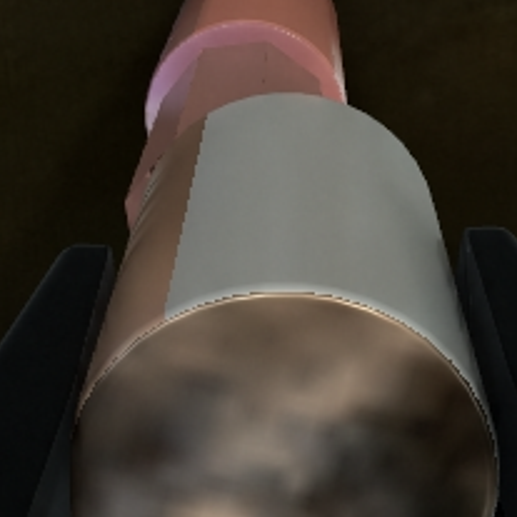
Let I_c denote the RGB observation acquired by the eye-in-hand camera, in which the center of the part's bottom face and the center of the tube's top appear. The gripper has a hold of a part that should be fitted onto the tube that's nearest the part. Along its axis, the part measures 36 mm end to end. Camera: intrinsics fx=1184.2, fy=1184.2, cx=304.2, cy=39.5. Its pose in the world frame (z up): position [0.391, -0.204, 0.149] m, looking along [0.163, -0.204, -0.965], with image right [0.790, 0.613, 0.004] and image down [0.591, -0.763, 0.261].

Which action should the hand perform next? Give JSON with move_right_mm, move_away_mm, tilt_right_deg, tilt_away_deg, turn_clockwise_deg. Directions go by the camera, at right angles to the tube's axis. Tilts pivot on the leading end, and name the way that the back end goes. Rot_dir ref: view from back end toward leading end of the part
{"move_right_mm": -5.1, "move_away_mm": 4.4, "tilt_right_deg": 0, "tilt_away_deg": -1, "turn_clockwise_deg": 0}
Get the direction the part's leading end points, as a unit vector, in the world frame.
[-0.01, 0.01, -1.00]
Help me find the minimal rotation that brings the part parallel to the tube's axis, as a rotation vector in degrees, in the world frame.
[0, -1, 0]
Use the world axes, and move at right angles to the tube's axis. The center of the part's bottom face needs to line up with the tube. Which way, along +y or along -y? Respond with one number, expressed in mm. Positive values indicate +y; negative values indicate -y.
-6.5
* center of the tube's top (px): (231, 228)
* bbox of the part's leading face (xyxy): [139, 90, 434, 360]
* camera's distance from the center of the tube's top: 11.6 cm
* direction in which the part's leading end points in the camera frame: [-0.01, -0.27, 0.96]
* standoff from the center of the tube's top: 9.2 mm
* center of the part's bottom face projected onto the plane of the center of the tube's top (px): (288, 190)
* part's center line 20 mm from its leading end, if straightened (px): (284, 345)
